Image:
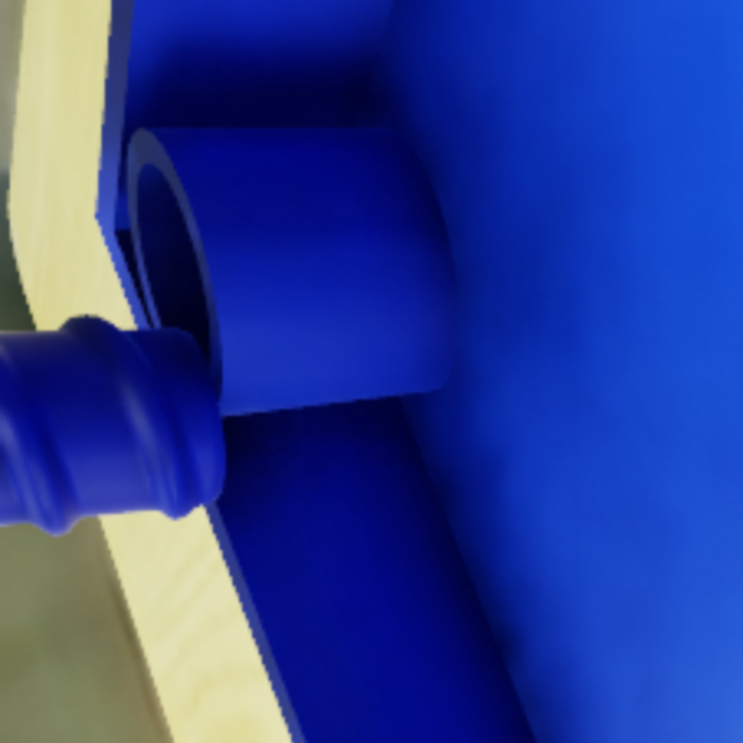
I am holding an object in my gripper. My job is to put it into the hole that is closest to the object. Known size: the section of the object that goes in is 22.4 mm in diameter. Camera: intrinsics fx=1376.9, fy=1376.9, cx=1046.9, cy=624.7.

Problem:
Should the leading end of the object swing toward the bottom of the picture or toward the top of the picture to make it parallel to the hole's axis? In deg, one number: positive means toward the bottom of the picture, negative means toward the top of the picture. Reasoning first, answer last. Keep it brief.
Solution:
Leading end at (198, 418)
10 mm back along its center line: (95, 424)
If it were straight, that would be at (96, 430)
The difference has a component of 6.4 px toward the top of the picture
At about 9.38 px/mm, that's 6.4 / 9.38 = 0.7 mm
Its back end leans asin(0.7 / 10) = 4° that way, so its leading end points toward the bottom of the picture
Answer: -4
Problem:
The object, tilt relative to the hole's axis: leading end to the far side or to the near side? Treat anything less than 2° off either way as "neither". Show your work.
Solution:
Leading end at (198, 418)
10 mm back along its center line: (95, 424)
If it were straight, that would be at (96, 430)
The difference has a component of 0.2 px to the near side
At about 1.78 px/mm, that's 0.2 / 1.78 = 0.1 mm
Its back end leans asin(0.1 / 10) = 1° that way, so its leading end points to the far side
Answer: neither
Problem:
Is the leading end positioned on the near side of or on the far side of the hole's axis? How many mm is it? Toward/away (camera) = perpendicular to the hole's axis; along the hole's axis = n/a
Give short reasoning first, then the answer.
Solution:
Leading end at (198, 418), hole at (173, 277)
Gap along the axis ≈ 0.8 mm
Pushed straight in, it lands at (206, 417)
Its miss has a component of 0.6 px to the far side
Scale that way ≈ 2.15 px/mm
Offset = 0.6 / 2.15 = 0.3 mm
Answer: 0.3 mm to the far side
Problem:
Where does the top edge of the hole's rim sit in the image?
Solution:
(145, 162)
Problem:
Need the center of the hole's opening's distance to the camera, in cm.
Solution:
18.7 cm
